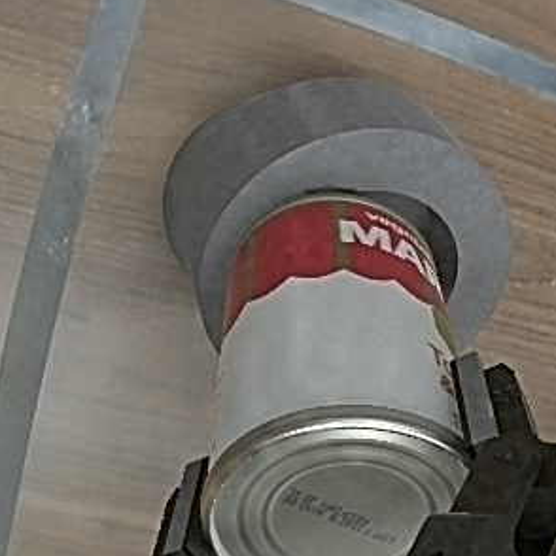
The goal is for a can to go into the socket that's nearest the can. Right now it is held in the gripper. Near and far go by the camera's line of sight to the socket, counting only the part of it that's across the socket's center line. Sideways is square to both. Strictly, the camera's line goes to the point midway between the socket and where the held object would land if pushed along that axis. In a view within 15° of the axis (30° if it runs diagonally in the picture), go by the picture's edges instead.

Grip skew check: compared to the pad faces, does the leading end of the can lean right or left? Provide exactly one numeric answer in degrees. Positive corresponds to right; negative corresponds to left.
0
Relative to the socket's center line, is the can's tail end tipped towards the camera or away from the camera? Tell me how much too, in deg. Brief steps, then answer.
Leading end at [332, 285]
50 mm back along its center line: [339, 385]
If it were straight, that would be at [376, 385]
The difference has a component of 13.1 px towards the camera
At about 2.68 px/mm, that's 13.1 / 2.68 = 4.9 mm
Its tail end leans asin(4.9 / 50) = 6° that way, so its leading end points away from the camera
Final answer: 6 degrees towards
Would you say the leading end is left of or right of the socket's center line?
left
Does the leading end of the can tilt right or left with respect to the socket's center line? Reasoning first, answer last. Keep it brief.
Leading end at [332, 285]
50 mm back along its center line: [339, 385]
If it were straight, that would be at [376, 385]
The difference has a component of 33.6 px left
At about 3.68 px/mm, that's 33.6 / 3.68 = 9.1 mm
Its tail end leans asin(9.1 / 50) = 10° that way, so its leading end points right
Final answer: right
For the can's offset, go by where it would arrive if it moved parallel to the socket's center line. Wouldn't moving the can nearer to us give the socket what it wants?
No
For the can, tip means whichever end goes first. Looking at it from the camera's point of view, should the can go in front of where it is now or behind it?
behind
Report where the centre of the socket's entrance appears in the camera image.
[362, 281]
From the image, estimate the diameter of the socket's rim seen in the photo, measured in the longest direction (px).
202
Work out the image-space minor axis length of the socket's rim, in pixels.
163
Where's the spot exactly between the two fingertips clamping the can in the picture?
[343, 437]
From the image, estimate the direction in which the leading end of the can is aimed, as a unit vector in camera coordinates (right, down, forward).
[-0.03, -0.58, 0.81]
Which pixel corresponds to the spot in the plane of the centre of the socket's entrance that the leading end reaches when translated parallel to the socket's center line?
[326, 272]
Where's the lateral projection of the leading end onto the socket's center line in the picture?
[368, 294]
